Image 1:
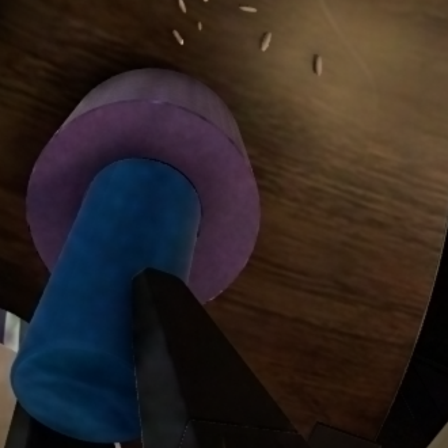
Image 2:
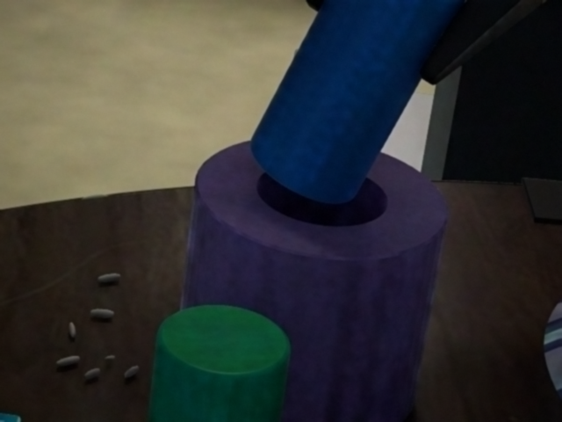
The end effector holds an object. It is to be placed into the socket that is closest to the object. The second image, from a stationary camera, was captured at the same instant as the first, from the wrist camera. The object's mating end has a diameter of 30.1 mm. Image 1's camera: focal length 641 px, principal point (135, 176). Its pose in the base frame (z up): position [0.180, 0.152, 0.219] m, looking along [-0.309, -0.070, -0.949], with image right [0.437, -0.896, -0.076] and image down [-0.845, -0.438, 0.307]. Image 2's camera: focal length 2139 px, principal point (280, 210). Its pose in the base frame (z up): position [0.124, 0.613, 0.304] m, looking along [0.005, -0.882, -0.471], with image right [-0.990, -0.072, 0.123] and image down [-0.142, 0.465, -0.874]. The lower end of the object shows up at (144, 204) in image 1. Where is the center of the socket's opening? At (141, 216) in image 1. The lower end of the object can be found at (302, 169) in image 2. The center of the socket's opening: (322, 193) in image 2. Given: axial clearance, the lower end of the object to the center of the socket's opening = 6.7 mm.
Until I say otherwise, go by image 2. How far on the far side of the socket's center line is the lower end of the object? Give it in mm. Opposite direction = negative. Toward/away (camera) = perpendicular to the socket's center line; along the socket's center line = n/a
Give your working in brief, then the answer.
Image 2: leading end at (302, 169), socket at (322, 193)
Image 1: leading end at (144, 204), socket at (141, 216)
Let g be the gap along the axis, d the offset away from image 2's camera, and s the offset to the right in image 2
s ≈ -5.9 mm
In image 2 it looks 5.2 mm out along the axis: 0.89 g + 0.46 d = 5.2
In image 1 it looks 0.2 mm across the axis (right is positive): 0.96 d - 0.29 s = 0.2
Solving: g = 6.7 mm, d = -1.6 mm
So: -1.6
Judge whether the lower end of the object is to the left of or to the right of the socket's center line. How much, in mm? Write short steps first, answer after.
Leading end at (302, 169), socket at (322, 193)
Gap along the axis ≈ 6.7 mm
Pushed straight in, it lands at (298, 193)
Its miss has a component of 23.5 px to the left
Scale that way ≈ 3.97 px/mm
Offset = 23.5 / 3.97 = 5.9 mm
So: Left, 5.9 mm
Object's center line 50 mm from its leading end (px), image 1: (99, 355)
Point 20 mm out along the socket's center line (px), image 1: (135, 245)
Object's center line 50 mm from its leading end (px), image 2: (392, 2)
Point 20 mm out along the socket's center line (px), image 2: (332, 122)
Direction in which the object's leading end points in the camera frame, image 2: [-0.43, 0.80, 0.43]
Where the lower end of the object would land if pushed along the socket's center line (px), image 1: (145, 195)
